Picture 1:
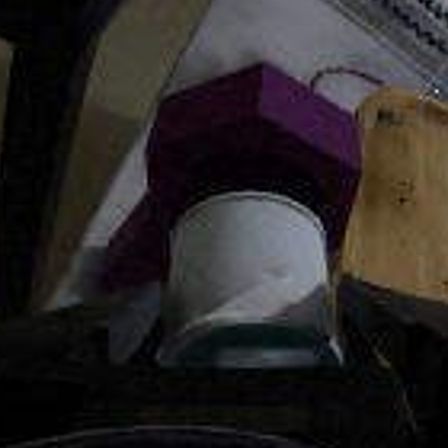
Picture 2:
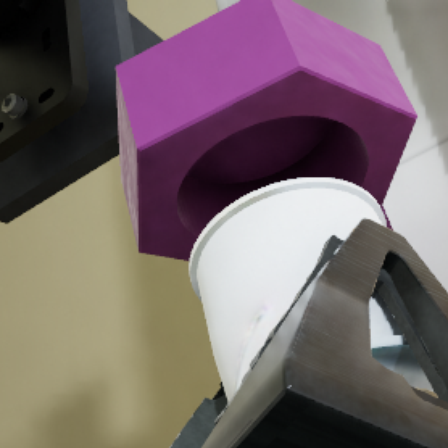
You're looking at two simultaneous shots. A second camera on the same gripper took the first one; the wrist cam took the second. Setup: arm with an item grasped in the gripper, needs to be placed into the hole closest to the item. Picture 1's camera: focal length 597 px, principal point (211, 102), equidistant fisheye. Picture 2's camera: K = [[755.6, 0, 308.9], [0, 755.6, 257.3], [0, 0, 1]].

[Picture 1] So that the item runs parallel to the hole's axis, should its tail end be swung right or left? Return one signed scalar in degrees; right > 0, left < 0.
-5.4
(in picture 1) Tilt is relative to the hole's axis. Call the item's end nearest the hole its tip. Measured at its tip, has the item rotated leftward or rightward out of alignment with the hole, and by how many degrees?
Leftward, 5.4°
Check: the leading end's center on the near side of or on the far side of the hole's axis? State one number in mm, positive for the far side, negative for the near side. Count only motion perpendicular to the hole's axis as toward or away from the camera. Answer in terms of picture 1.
-5.3
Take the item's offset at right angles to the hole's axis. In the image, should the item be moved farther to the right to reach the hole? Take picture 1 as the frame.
No
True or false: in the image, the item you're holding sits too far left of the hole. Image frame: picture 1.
False
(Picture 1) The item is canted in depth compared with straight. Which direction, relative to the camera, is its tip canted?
Away from the camera
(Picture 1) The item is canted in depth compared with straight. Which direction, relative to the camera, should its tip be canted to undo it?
Toward the camera
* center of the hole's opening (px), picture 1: (249, 204)
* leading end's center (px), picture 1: (247, 248)
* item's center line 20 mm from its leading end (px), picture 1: (248, 298)
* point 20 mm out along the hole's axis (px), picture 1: (243, 250)
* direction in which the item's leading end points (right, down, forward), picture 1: [0.04, -0.55, 0.83]
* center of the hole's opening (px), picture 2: (275, 188)
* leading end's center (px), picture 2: (289, 252)
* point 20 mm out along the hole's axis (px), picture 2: (297, 249)
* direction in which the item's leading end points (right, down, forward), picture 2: [-0.29, -0.73, 0.61]
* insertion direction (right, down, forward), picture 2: [-0.31, -0.81, 0.50]
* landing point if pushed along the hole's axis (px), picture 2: (262, 180)
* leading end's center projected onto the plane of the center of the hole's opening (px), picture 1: (254, 194)
